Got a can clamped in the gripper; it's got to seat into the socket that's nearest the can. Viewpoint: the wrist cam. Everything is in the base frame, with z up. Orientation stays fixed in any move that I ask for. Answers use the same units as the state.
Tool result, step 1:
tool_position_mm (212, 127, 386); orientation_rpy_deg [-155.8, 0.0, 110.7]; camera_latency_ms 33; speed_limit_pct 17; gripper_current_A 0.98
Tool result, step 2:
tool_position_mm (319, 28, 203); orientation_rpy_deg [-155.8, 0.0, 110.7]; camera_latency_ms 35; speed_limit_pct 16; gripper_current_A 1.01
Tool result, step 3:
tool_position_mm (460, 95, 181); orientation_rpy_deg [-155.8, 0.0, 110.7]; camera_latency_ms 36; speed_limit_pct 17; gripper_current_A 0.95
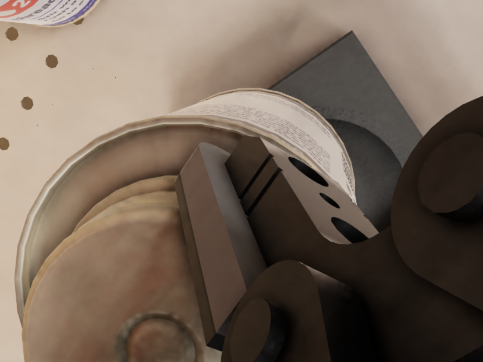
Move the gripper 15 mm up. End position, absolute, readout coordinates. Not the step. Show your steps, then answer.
Now at (460, 95, 181)
Move by (0, 0, 15)
x: 460 + 0 = 460
y: 95 + 0 = 95
z: 181 + 15 = 196
So: (460, 95, 196)
